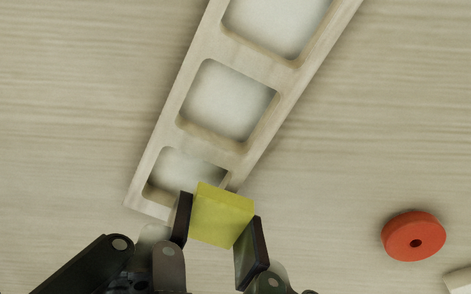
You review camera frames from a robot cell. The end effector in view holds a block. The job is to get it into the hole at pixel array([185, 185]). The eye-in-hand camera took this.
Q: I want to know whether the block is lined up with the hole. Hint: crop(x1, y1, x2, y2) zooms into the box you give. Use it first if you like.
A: crop(90, 34, 350, 294)
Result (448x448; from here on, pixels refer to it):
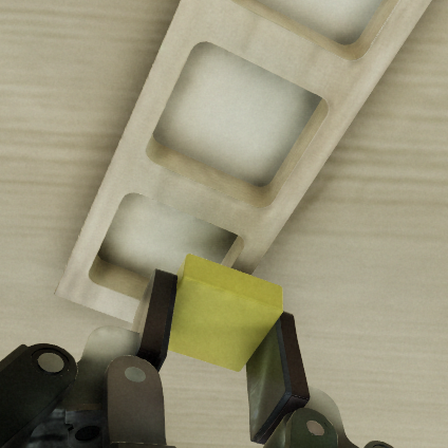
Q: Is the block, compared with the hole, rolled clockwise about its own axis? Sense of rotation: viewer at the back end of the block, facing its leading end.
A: no
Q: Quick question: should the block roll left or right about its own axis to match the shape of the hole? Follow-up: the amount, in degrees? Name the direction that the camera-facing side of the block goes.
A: 2° right
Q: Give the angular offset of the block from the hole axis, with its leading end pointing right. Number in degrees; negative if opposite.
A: 0
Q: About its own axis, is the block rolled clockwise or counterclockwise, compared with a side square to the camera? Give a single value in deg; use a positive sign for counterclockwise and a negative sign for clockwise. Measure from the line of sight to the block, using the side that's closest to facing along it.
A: -18
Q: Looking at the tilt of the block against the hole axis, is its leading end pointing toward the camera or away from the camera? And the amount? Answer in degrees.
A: 3° toward
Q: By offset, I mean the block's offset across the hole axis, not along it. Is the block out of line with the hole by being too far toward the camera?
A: No
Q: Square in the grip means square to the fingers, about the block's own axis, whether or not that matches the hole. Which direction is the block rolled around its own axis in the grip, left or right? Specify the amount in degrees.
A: 0°
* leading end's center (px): [216, 302]
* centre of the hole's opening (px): [164, 260]
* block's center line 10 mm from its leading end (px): [213, 326]
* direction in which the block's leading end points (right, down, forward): [0.03, -0.58, 0.81]
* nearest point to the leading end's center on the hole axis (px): [161, 275]
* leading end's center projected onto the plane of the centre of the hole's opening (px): [217, 285]
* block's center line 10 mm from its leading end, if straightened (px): [213, 325]
